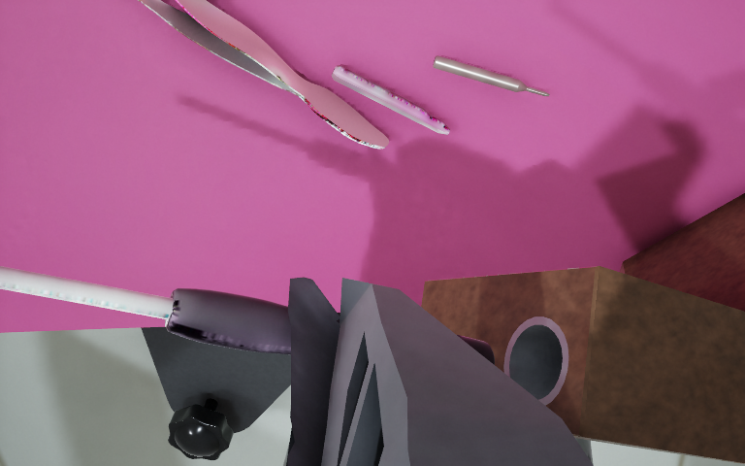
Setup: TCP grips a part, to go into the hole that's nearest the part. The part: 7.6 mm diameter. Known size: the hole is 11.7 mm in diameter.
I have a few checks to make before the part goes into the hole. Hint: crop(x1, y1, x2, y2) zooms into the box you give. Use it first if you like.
crop(420, 276, 610, 466)
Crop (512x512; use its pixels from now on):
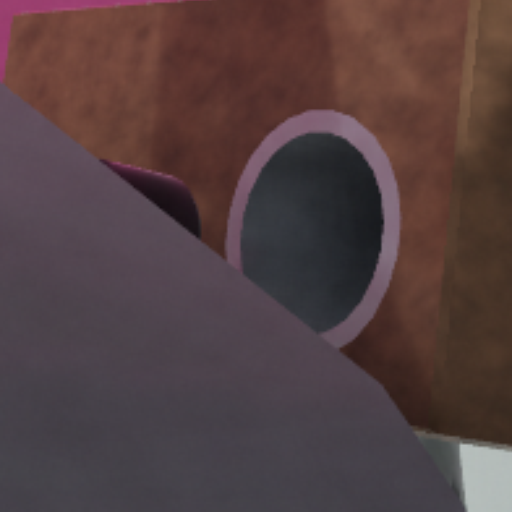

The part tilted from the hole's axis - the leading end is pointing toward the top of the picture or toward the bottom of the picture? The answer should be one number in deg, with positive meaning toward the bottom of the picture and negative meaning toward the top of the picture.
-1

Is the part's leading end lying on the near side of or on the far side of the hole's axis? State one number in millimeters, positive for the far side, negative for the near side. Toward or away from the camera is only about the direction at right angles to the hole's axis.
-0.2

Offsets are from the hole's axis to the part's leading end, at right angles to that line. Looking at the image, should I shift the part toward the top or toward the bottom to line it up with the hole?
Shift it toward the top of the image.

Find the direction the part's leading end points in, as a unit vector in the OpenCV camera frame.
[0.89, 0.22, 0.41]

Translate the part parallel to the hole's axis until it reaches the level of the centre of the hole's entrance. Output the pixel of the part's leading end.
(305, 269)

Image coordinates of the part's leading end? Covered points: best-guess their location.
(169, 241)

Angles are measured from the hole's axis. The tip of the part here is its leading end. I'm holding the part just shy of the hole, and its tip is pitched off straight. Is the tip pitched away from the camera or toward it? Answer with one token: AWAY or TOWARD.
TOWARD

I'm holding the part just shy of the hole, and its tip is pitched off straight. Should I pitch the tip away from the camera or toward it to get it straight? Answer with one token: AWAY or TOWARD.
AWAY

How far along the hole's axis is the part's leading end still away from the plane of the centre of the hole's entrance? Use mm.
10.2 mm

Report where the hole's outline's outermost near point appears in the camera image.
(382, 247)

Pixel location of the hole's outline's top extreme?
(328, 130)
